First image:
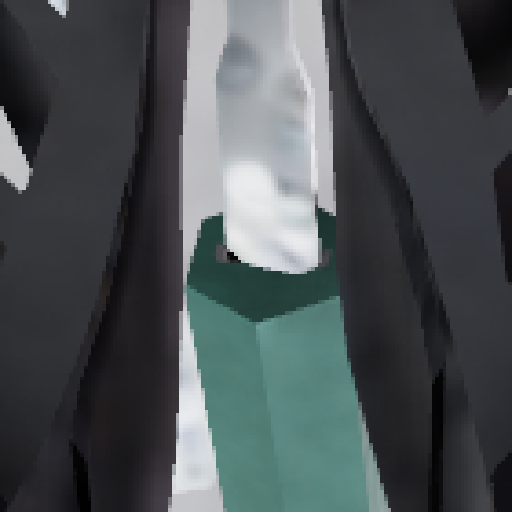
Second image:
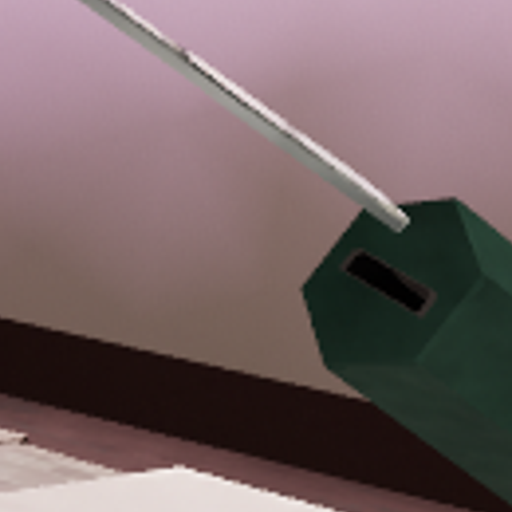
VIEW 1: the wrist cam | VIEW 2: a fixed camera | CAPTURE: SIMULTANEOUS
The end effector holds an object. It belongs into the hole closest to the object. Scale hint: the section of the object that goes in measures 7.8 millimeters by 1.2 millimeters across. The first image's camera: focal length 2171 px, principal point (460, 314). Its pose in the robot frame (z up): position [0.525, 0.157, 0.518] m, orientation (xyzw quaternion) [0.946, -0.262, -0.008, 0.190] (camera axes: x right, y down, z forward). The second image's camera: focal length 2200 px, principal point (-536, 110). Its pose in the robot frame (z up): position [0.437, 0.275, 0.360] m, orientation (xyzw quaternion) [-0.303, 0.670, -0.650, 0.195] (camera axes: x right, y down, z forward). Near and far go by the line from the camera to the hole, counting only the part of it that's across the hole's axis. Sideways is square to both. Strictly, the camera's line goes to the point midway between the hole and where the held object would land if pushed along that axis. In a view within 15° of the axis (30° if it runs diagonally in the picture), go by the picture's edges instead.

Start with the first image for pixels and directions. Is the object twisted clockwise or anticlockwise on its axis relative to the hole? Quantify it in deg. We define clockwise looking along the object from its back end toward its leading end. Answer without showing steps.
Clockwise, 9.6°

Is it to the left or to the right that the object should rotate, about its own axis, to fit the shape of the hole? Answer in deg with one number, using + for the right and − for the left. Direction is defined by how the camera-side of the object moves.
+9.6

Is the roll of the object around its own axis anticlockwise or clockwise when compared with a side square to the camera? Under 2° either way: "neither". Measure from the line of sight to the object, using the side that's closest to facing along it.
Clockwise

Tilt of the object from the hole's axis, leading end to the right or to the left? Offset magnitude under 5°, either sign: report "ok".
ok

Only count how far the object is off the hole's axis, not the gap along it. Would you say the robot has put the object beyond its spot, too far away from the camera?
No

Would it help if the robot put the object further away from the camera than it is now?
Yes
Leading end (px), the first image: (272, 266)
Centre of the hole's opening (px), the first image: (272, 255)
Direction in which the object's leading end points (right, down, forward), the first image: [-0.02, 0.70, 0.71]
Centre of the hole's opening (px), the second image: (388, 281)
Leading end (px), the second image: (389, 211)
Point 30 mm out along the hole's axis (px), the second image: (130, 80)
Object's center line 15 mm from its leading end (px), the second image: (254, 113)
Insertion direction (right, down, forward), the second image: [0.77, 0.50, 0.39]
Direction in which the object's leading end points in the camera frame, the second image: [0.80, 0.49, 0.34]
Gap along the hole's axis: 3.1 mm
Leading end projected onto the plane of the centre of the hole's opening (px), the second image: (413, 231)
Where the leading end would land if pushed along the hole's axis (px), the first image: (276, 292)

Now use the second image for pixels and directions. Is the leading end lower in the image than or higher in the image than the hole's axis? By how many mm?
Higher, 4.1 mm

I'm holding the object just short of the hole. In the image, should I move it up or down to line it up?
down
